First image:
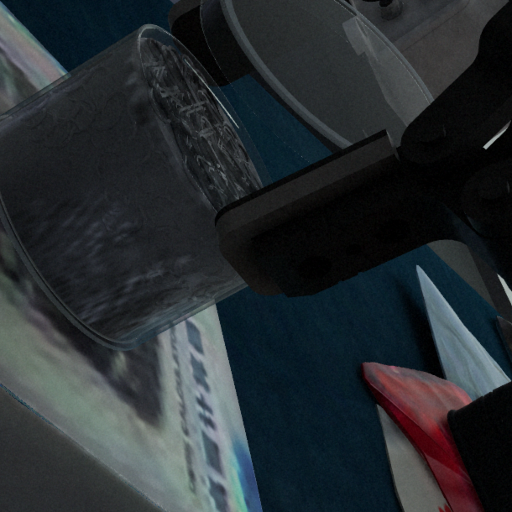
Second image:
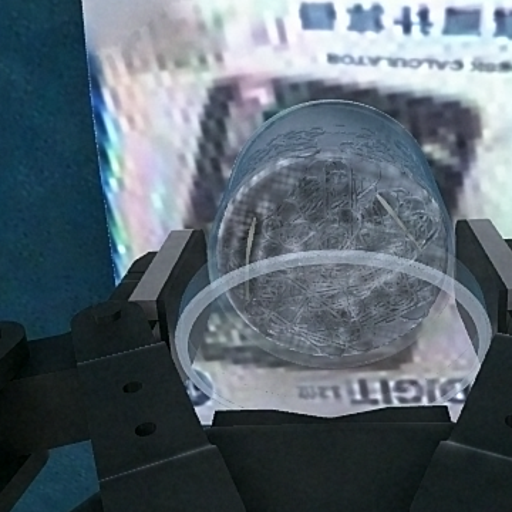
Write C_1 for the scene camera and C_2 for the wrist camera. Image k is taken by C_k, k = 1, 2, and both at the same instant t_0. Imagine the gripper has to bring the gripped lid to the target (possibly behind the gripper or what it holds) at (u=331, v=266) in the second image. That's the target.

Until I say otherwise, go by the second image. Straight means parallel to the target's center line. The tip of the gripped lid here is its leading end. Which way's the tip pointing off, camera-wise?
Toward the camera.
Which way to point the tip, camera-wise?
Away from the camera.
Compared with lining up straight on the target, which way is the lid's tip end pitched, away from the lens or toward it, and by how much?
Toward the lens, 21°
